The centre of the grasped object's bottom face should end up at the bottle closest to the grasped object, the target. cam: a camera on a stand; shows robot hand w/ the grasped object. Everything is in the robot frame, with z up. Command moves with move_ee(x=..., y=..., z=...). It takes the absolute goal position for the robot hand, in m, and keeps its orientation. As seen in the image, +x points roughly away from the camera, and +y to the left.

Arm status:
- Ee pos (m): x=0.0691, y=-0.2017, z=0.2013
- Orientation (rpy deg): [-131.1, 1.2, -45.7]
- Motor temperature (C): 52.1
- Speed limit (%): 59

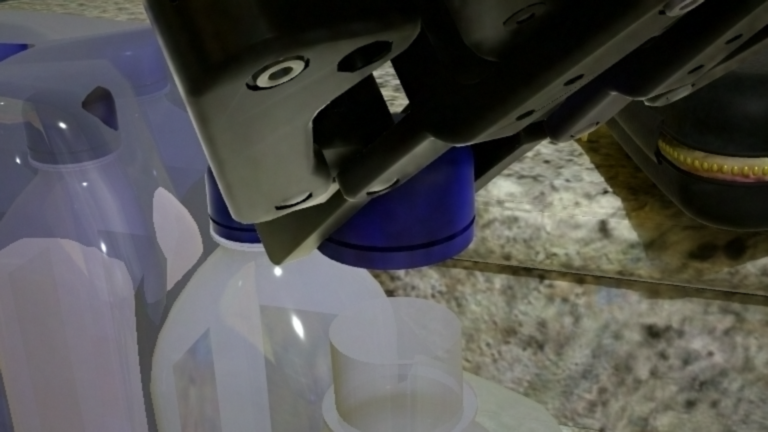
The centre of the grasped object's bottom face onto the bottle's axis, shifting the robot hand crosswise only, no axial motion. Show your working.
Now at x=0.0691, y=-0.2017, z=0.2013
Move by x=0.0000, y=0.0004, z=0.0000
x: 0.0691 + 0.0000 = 0.0691
y: -0.2017 + 0.0004 = -0.2013
z: 0.2013 + 0.0000 = 0.2013
Answer: move_ee(x=0.0691, y=-0.2013, z=0.2013)
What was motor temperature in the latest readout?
52.1 C
